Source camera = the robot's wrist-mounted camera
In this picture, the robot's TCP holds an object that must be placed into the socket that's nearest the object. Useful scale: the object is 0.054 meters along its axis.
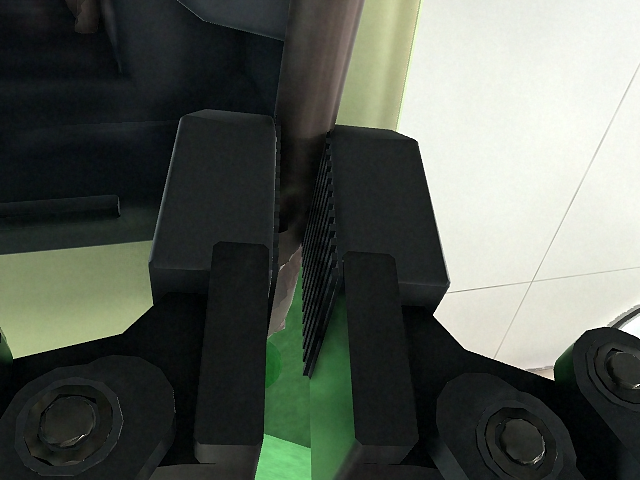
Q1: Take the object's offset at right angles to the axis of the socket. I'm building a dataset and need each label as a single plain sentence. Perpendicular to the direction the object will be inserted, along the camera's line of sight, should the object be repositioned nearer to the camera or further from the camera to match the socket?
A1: It should be repositioned further from the camera.
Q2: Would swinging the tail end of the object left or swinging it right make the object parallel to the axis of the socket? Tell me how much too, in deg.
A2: Left, 4°
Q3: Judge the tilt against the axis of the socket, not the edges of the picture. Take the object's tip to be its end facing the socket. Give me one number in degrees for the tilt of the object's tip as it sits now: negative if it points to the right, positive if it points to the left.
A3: +4°
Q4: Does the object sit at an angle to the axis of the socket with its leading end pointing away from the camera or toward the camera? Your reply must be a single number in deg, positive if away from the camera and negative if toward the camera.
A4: 5
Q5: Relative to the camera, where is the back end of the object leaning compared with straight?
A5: Toward the camera
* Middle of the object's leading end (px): (264, 332)
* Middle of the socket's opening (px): (248, 363)
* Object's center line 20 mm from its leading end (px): (280, 243)
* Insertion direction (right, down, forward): [-0.10, 0.70, 0.71]
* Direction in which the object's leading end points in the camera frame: [-0.17, 0.63, 0.76]
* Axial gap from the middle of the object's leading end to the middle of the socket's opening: 1.15 cm
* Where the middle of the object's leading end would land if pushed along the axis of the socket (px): (261, 376)
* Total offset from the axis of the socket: 0.31 cm
